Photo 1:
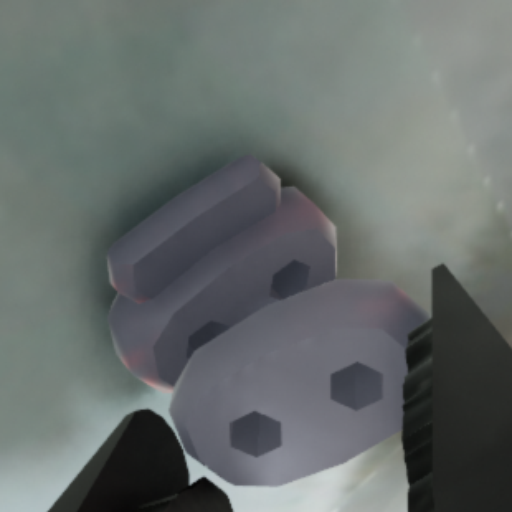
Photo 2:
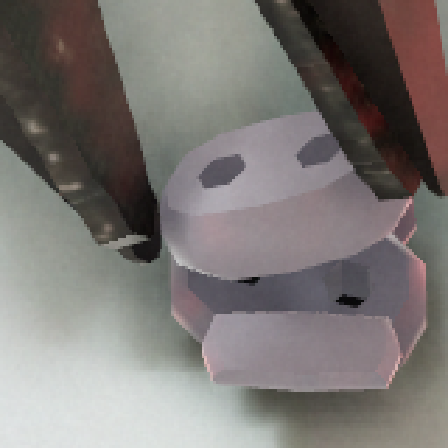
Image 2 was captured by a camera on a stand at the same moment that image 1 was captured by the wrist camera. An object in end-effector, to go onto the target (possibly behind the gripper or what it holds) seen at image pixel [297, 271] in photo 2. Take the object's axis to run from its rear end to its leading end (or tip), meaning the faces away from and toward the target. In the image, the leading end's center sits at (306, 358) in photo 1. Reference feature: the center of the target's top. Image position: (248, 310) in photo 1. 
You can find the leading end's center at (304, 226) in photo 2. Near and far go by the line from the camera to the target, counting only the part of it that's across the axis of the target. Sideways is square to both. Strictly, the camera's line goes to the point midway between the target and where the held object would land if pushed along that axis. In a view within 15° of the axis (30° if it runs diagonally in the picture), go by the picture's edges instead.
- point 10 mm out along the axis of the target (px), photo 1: (313, 377)
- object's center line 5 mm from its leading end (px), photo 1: (306, 394)
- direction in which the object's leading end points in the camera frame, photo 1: [-0.06, -0.50, 0.87]
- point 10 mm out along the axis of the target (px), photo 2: (295, 221)
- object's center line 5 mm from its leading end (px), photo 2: (281, 180)
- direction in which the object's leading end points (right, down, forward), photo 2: [0.39, 0.77, 0.51]
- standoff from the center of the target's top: 8 mm
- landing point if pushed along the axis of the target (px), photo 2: (306, 268)
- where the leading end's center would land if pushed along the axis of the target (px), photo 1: (253, 303)
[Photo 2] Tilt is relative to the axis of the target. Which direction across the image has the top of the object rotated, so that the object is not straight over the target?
Left
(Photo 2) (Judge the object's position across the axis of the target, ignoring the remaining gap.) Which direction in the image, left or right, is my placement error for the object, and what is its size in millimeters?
Right, 1 mm
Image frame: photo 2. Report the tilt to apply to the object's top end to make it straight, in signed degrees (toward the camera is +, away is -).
+30°
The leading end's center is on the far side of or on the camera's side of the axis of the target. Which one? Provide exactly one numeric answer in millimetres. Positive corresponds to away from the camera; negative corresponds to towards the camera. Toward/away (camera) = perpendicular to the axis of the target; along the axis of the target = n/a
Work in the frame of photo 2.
0
